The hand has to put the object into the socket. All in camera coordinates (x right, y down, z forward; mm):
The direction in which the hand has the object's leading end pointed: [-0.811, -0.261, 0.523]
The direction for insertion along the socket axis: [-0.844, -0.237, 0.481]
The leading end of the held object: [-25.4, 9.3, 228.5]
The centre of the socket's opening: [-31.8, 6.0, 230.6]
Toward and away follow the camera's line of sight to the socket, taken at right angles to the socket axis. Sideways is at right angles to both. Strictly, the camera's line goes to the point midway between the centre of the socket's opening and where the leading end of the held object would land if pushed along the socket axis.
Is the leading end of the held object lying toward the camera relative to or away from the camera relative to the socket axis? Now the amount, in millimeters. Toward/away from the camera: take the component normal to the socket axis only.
1.6 mm away

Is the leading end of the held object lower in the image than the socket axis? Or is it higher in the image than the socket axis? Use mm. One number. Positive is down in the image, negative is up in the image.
+1.3

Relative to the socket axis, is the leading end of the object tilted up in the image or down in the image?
Up

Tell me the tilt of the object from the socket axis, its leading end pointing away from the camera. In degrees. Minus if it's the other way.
+3
